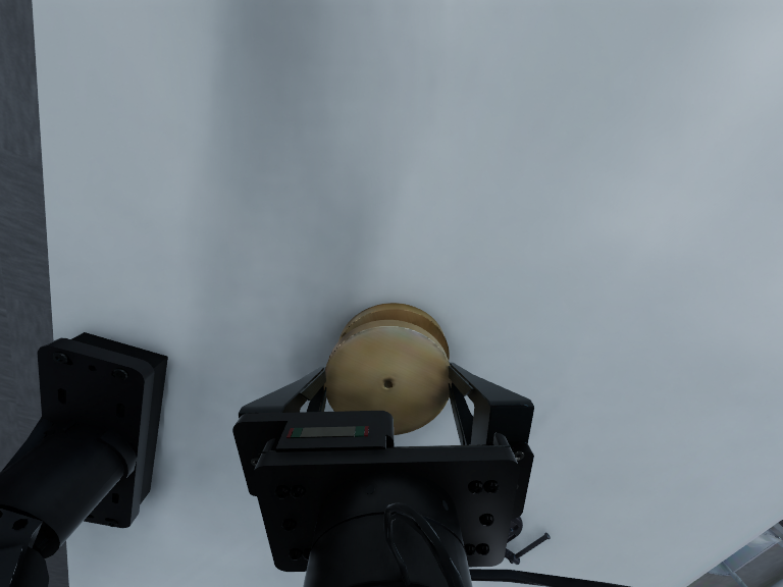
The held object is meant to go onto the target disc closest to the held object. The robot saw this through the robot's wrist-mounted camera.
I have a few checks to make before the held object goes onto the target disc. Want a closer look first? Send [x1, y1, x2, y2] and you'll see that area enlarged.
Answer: [240, 260, 470, 490]
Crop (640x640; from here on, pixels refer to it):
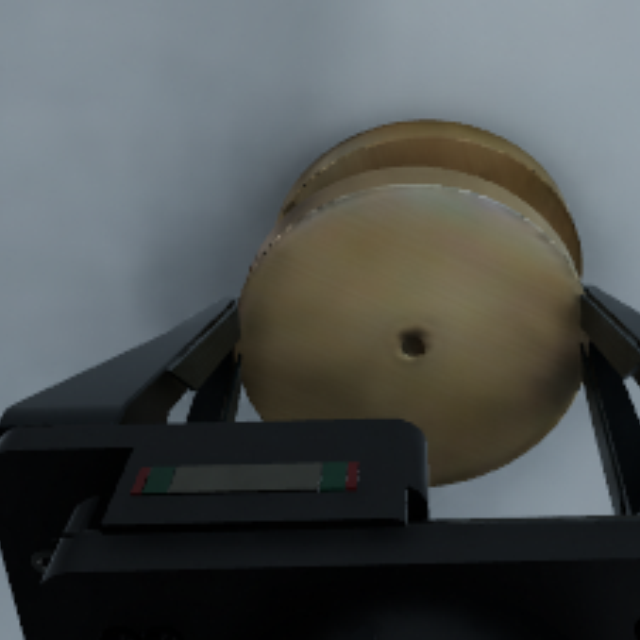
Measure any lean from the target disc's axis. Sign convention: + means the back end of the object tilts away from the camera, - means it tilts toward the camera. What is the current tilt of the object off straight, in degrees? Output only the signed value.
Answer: -4
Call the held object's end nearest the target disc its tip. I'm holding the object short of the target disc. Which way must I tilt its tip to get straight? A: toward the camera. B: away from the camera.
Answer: A
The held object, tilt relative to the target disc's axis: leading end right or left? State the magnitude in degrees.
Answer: 0 degrees
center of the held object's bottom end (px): (412, 322)
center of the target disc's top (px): (425, 279)
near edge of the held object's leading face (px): (407, 165)
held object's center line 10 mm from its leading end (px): (413, 345)
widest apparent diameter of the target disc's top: 317 px
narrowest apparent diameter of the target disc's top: 264 px
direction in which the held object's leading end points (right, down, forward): [-0.02, -0.32, 0.95]
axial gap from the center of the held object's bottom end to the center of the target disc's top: 18 mm
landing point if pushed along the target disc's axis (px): (412, 281)
